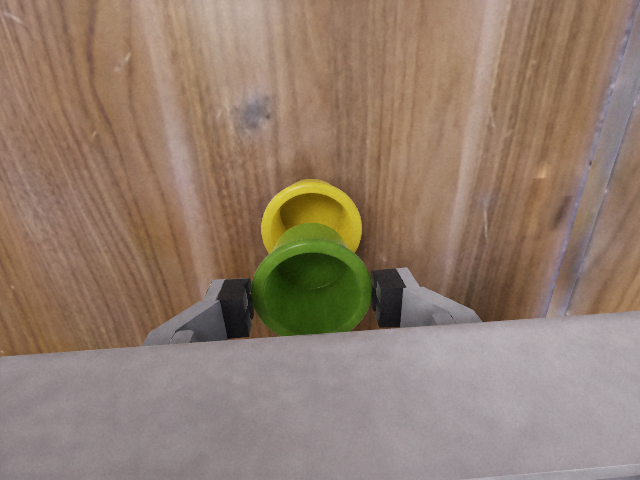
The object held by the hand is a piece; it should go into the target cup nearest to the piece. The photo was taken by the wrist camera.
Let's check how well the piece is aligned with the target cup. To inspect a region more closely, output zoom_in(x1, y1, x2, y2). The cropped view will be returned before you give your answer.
zoom_in(250, 160, 430, 340)
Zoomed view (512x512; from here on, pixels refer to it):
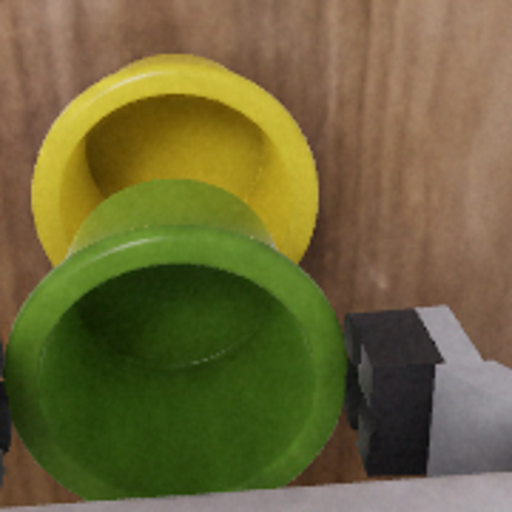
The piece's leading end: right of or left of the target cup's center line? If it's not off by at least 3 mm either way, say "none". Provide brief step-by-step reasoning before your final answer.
Leading end at (173, 276), target cup at (176, 207)
Gap along the axis ≈ 11.3 mm
Pushed straight in, it lands at (172, 250)
Its miss has a component of 3.6 px left
Scale that way ≈ 5.18 px/mm
Offset = 3.6 / 5.18 = 0.7 mm
=> none
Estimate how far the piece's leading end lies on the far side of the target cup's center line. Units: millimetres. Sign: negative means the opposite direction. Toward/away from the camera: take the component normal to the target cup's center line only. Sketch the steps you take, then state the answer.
Leading end at (173, 276), target cup at (176, 207)
Gap along the axis ≈ 11.3 mm
Pushed straight in, it lands at (172, 250)
Its miss has a component of 42.4 px farther from the camera
Scale that way ≈ 4.72 px/mm
Offset = 42.4 / 4.72 = 9.0 mm
=> +9.0
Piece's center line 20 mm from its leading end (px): (175, 332)
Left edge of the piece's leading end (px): (65, 278)
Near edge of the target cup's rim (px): (174, 93)
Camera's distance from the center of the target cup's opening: 17.4 cm
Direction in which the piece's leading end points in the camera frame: [-0.04, -0.41, 0.91]
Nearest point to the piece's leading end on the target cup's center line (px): (176, 232)
